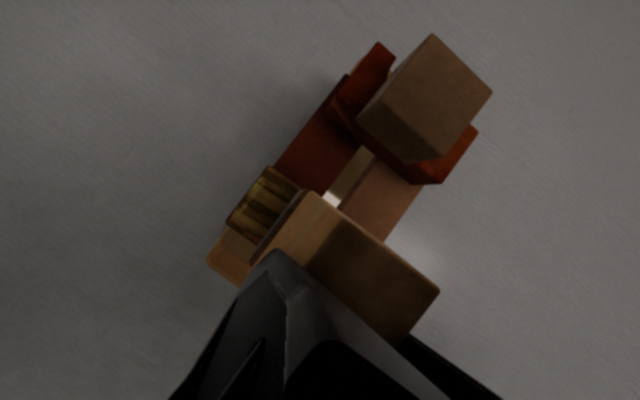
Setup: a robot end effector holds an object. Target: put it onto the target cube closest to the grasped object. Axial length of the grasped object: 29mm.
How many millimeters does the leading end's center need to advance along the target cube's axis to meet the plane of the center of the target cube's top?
Hard to tell from nearly end-on: roughly 3 to 14 mm. A side view would help.
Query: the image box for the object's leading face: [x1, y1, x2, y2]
[246, 188, 384, 319]
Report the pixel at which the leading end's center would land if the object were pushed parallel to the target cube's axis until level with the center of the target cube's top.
(316, 253)
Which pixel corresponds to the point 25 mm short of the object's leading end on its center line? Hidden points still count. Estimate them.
(345, 304)
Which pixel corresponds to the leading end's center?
(318, 257)
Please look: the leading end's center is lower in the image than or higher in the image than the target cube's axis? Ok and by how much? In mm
0 mm
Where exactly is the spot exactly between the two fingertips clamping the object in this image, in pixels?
(331, 279)
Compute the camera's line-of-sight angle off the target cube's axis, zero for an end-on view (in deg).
12°
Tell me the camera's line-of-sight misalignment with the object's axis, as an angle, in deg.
27°
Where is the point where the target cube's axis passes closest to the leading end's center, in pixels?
(316, 256)
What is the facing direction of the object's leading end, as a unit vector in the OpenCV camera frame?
[-0.23, -0.21, 0.95]
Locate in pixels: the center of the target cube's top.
(314, 252)
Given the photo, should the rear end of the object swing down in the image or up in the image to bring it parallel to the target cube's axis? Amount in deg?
up, 12°
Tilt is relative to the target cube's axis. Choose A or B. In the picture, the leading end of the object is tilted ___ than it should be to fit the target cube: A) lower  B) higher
B
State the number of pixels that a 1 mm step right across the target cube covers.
3.2
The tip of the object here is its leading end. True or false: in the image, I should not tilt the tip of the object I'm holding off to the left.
True
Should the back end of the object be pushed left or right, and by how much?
Left, 6°
